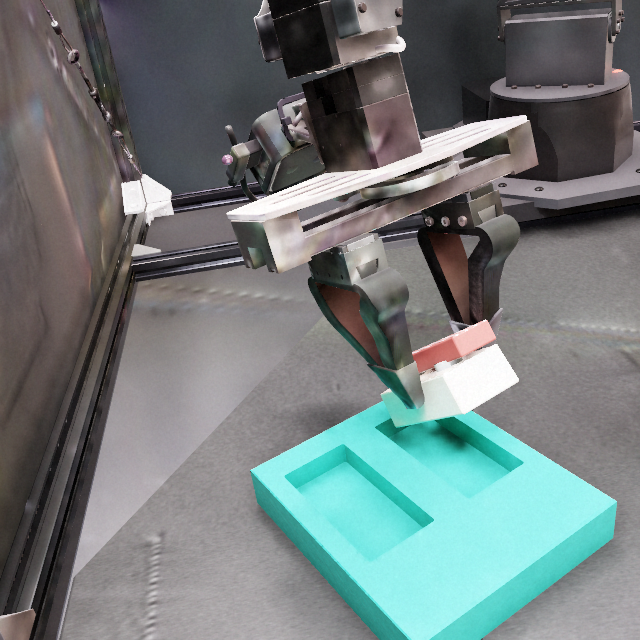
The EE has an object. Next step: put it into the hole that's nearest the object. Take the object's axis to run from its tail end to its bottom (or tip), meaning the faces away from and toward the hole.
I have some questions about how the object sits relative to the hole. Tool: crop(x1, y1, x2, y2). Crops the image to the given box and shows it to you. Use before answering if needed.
crop(310, 220, 640, 550)
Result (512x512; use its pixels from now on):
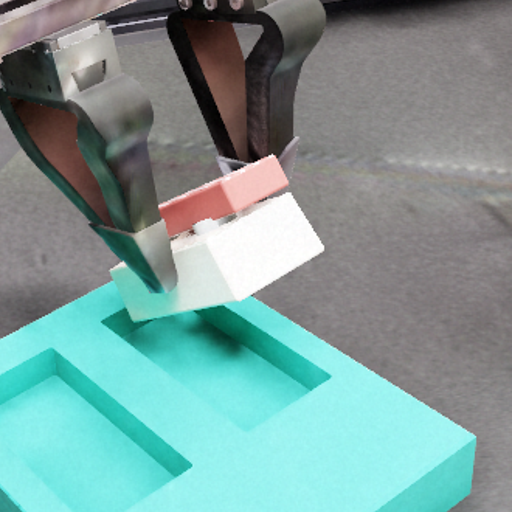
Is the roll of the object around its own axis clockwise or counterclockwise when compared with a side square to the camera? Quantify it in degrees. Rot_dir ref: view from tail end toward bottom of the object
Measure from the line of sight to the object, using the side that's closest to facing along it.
30° counterclockwise
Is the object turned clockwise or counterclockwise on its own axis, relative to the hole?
Clockwise
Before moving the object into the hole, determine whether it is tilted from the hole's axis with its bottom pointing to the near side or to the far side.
Near side
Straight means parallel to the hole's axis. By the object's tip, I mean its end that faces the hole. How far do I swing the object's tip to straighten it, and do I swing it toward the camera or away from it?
30°, away from the camera
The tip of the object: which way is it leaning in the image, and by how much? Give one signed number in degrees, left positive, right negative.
-24°
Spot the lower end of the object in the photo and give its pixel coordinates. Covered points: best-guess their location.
(223,291)
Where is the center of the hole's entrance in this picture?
(210,347)
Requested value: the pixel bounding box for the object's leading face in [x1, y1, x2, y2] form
[136, 254, 318, 325]
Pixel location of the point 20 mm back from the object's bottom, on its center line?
(195,236)
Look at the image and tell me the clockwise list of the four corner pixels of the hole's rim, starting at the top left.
(99,321), (180,277), (333,376), (246,433)
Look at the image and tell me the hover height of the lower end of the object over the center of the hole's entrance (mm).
23
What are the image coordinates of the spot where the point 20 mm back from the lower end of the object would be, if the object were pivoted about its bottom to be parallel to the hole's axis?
(221,241)
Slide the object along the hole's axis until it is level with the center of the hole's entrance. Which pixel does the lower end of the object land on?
(226,346)
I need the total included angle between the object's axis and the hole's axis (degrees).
38
